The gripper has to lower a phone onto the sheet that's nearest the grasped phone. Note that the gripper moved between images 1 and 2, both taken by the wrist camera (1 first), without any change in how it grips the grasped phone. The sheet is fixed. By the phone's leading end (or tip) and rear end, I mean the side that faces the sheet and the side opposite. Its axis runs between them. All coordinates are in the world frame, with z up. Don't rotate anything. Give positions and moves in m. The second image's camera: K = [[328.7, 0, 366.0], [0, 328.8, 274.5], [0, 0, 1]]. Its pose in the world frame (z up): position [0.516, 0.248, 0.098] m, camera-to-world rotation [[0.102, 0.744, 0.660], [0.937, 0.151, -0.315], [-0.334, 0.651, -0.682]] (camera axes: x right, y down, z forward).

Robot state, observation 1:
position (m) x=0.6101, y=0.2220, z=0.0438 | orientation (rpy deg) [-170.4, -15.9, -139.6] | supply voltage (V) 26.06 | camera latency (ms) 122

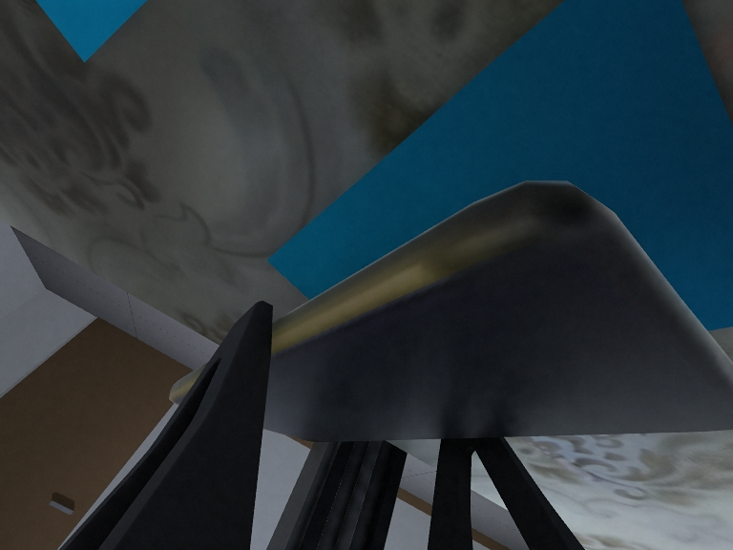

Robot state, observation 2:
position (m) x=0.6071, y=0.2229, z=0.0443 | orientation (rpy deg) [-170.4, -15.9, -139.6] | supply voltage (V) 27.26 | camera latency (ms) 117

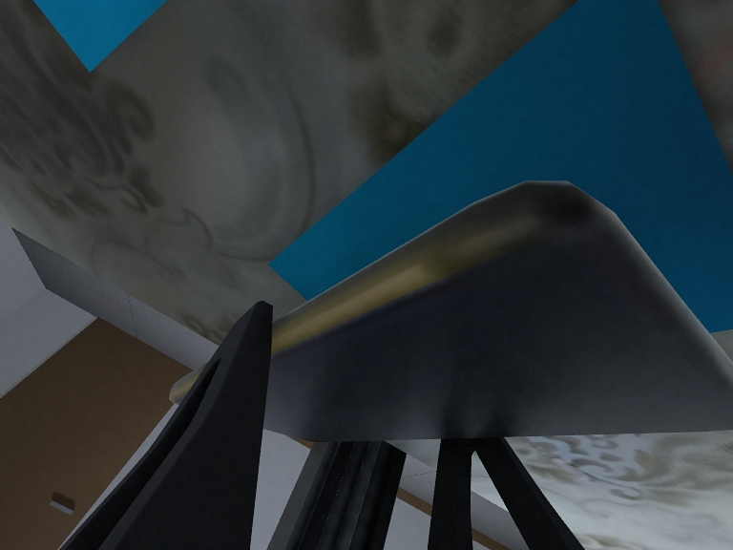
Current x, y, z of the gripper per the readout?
x=0.6071, y=0.2229, z=0.0443
